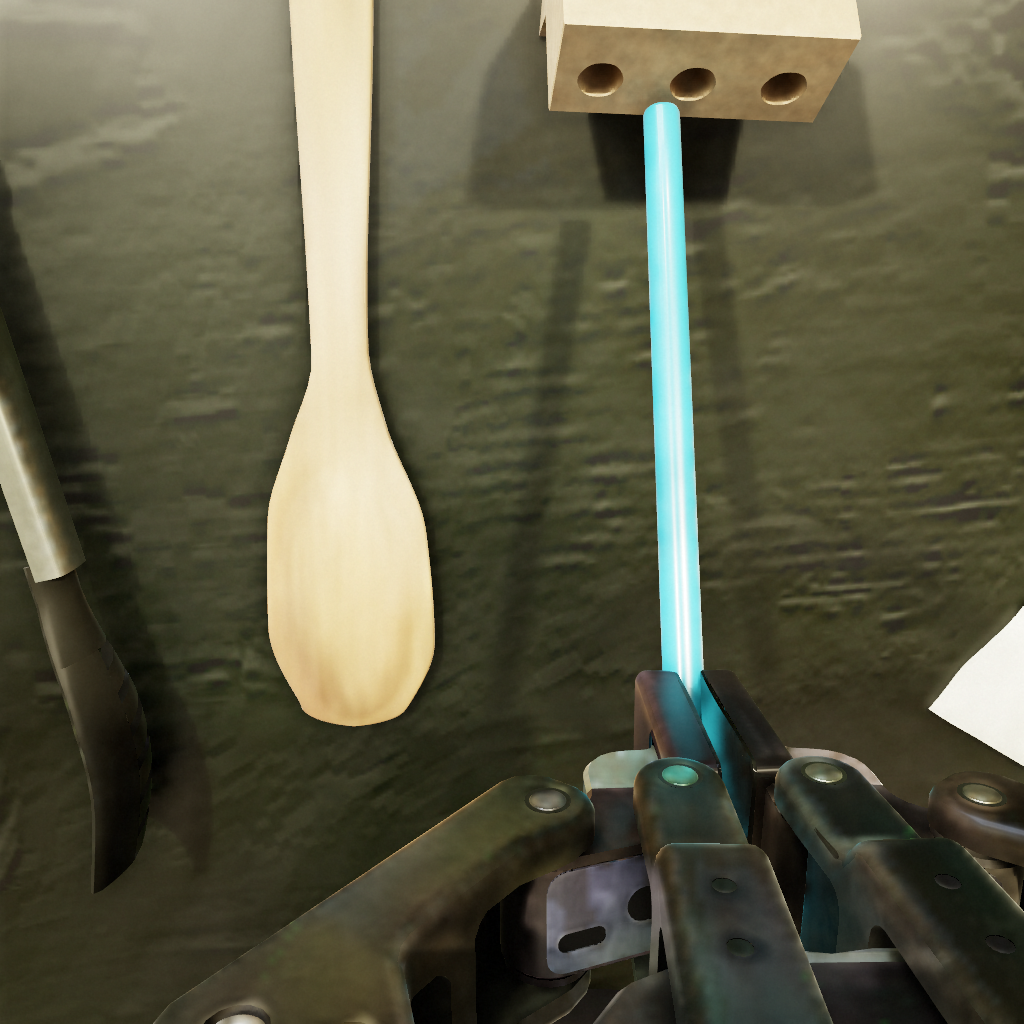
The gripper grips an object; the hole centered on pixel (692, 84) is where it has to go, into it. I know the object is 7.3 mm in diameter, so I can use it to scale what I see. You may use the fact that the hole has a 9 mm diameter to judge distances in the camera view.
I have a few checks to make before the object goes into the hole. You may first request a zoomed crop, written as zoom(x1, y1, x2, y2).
zoom(540, 30, 740, 230)
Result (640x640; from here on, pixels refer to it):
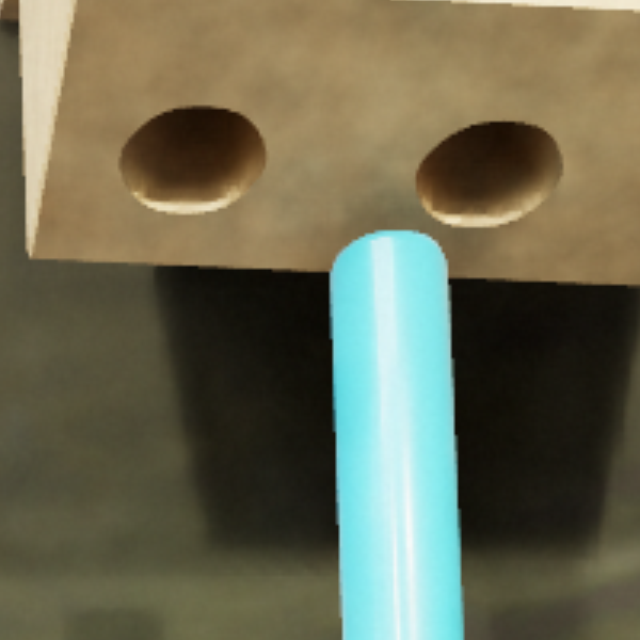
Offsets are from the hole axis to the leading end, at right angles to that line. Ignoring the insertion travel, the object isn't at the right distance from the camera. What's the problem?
It's too far from the camera.
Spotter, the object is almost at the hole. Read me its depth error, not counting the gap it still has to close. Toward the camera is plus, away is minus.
-3 mm
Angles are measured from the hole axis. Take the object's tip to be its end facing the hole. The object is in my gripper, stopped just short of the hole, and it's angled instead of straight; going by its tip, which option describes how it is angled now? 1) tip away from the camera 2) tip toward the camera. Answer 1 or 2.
2
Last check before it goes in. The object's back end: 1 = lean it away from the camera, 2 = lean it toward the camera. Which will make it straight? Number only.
2
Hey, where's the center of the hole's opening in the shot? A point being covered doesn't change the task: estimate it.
[488, 175]
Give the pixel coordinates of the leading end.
[388, 257]
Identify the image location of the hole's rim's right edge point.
[564, 162]
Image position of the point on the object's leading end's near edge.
[384, 221]
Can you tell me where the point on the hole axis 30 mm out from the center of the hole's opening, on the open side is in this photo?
[525, 596]
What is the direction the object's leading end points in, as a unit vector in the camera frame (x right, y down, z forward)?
[-0.01, -0.98, 0.18]
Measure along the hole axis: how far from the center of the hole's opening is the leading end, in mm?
2 mm
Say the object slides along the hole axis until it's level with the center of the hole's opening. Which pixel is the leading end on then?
[386, 227]
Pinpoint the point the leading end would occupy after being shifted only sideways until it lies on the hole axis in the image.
[491, 205]
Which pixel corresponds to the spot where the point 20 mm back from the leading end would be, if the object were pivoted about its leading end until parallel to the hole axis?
[408, 530]
